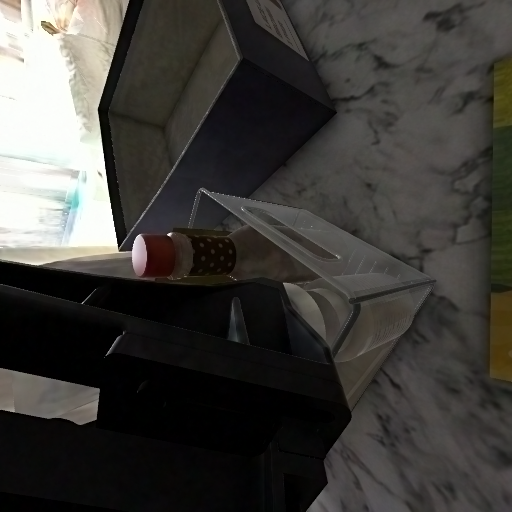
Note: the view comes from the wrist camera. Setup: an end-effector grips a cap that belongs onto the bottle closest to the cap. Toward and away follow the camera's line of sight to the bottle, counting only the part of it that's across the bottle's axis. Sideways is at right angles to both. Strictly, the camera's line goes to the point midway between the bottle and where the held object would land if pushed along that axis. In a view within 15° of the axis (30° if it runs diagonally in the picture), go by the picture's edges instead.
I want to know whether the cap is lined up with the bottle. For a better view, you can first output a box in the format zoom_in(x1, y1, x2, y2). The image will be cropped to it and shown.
zoom_in(220, 250, 380, 410)
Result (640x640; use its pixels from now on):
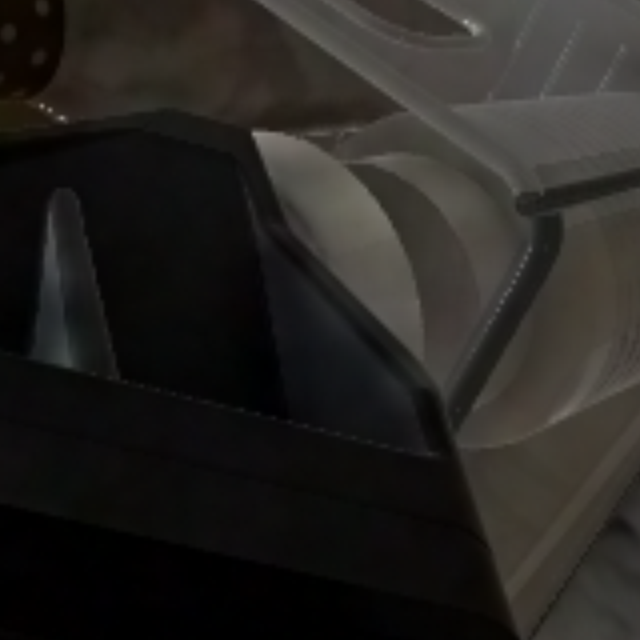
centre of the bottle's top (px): (359, 297)
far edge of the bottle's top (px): (263, 322)
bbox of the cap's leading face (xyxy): [158, 131, 426, 467]
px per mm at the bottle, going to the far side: 5.3
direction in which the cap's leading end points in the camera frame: [0.71, -0.06, 0.70]

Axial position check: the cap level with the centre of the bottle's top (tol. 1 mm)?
no
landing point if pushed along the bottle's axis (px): (353, 277)

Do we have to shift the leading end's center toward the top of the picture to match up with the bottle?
no

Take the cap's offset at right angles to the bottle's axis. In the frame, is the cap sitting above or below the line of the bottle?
Above

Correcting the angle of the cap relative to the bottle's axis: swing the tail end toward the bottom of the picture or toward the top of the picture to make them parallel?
up

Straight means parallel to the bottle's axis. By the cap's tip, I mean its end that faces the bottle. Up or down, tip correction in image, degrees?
Down 3.6°
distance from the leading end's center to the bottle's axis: 3.0 mm
